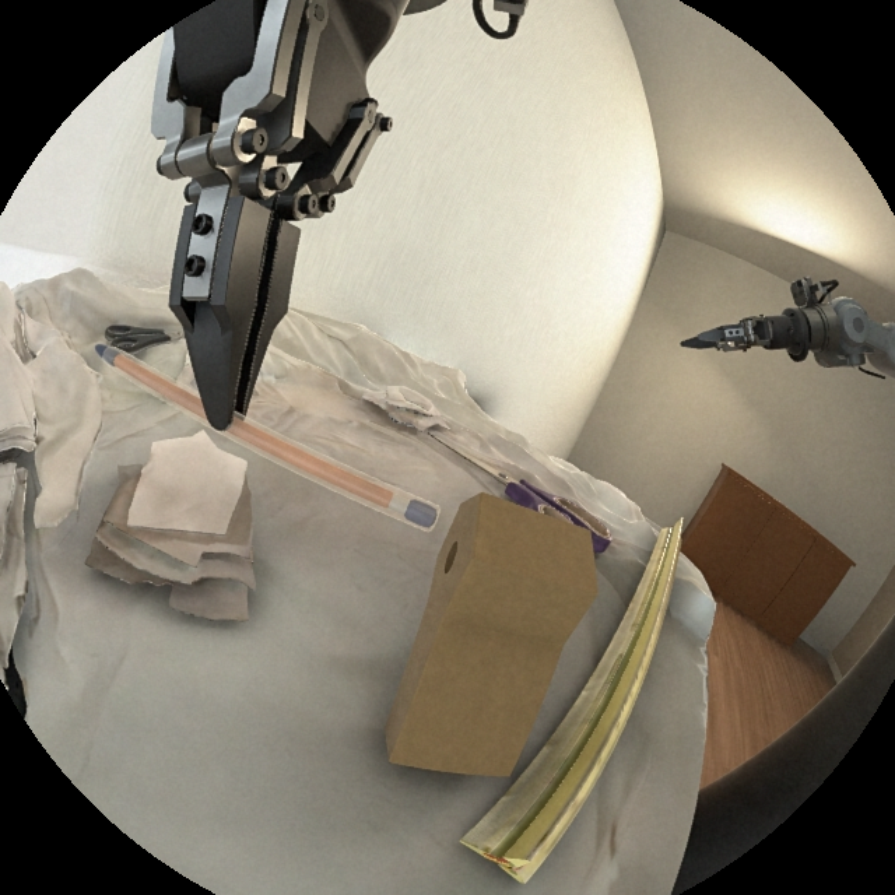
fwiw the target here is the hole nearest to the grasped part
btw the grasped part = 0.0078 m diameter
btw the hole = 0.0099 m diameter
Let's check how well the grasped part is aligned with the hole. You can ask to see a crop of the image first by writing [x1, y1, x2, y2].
[360, 430, 550, 620]
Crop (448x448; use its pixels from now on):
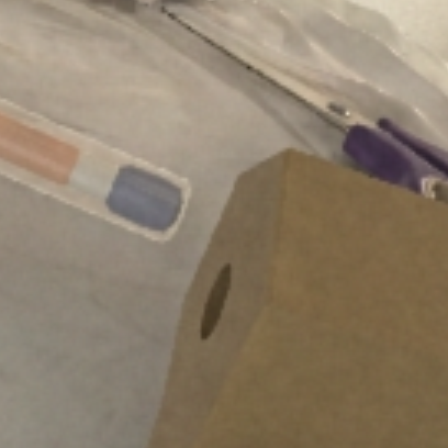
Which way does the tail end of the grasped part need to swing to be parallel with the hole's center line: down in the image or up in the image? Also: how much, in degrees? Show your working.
Leading end at (179,213)
10 mm back along its center line: (98,179)
If it were straight, that would be at (97,183)
The difference has a component of 4.3 px up in the image
At about 8.76 px/mm, that's 4.3 / 8.76 = 0.5 mm
Its tail end leans asin(0.5 / 10) = 3° that way, so its leading end points down in the image
Final answer: down, 3 degrees
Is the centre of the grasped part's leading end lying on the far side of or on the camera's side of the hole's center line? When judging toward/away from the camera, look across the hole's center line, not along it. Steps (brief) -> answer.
Leading end at (179,213), hole at (215,301)
Gap along the axis ≈ 8.2 mm
Pushed straight in, it lands at (245,236)
Its miss has a component of 7.3 px towards the camera
Scale that way ≈ 1.87 px/mm
Offset = 7.3 / 1.87 = 3.9 mm
Final answer: camera's side
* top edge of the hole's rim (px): (229,262)
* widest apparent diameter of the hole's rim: 82 px
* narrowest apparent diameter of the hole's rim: 18 px
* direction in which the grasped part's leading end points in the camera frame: [0.91, 0.40, 0.09]
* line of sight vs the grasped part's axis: 82 degrees
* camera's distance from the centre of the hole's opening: 9.9 cm
